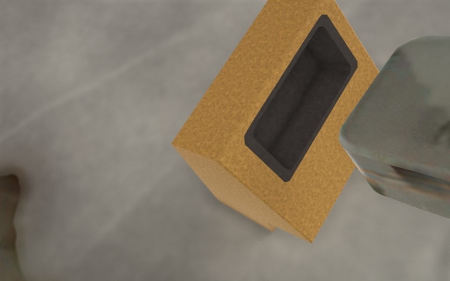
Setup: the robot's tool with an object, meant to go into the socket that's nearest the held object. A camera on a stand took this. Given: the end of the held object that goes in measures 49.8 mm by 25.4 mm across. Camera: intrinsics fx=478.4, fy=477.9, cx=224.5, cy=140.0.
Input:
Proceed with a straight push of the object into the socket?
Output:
Not yet. Swing the object's rear end 3.8 degrees farther from the camera, pivoting on its leading end. Turn it 5.7 degrees counterclockwise, as seen from its rear end. Then guide it straight in.
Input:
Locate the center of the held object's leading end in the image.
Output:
[381, 111]
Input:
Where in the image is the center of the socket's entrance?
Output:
[305, 98]
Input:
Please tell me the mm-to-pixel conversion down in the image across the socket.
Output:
2.6
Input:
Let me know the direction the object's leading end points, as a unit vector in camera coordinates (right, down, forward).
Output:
[-0.57, -0.16, 0.81]
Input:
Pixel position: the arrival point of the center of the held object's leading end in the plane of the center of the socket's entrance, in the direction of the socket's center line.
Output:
[305, 98]
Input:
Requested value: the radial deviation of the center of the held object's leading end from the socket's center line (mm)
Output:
0.2 mm
